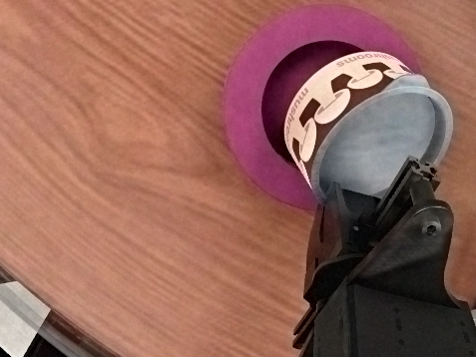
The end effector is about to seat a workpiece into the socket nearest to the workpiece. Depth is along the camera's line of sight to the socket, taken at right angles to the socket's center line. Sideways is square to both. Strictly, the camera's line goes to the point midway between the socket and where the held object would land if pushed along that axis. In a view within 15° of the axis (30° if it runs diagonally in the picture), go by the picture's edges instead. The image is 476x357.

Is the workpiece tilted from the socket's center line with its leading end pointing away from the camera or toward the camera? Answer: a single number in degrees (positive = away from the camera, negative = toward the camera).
-23
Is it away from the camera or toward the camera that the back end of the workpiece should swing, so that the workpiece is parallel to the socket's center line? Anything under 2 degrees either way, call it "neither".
Toward
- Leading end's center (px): [351, 114]
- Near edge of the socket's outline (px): [264, 87]
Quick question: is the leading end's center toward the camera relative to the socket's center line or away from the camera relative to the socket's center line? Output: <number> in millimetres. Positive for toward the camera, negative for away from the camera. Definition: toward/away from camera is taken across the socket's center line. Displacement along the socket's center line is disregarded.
-5.1
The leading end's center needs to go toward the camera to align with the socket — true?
Yes
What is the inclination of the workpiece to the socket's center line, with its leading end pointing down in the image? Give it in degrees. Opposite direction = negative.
-23
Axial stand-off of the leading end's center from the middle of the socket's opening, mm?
Hard to tell when looking along the axis: probably 8 to 32 mm. A side view would help.
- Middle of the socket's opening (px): [330, 109]
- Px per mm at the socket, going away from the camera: 2.0
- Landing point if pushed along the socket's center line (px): [340, 111]
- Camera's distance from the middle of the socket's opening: 22.8 cm
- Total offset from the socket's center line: 5.1 mm
